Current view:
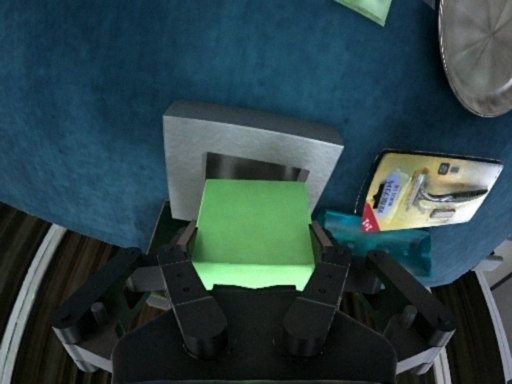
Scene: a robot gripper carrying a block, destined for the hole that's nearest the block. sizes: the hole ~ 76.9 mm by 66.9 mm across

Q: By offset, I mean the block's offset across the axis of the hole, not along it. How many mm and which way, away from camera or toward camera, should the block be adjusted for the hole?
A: 10.4 mm toward the camera.
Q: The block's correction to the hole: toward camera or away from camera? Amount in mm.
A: Toward camera, 10.4 mm.
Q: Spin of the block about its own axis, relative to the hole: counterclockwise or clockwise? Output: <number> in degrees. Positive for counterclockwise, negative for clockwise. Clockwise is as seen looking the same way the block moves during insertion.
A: +9
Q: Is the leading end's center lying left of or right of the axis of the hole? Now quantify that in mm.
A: 4.7 mm right
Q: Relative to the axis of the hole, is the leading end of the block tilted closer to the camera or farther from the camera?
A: Closer
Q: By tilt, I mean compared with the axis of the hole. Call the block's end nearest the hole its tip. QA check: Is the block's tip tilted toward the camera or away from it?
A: The tip is tilted 2° toward the camera.
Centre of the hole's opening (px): (249, 194)
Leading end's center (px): (254, 207)
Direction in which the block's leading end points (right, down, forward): [0.04, -0.72, 0.70]
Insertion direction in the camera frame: [0.04, -0.70, 0.72]
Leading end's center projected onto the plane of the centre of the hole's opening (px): (254, 203)
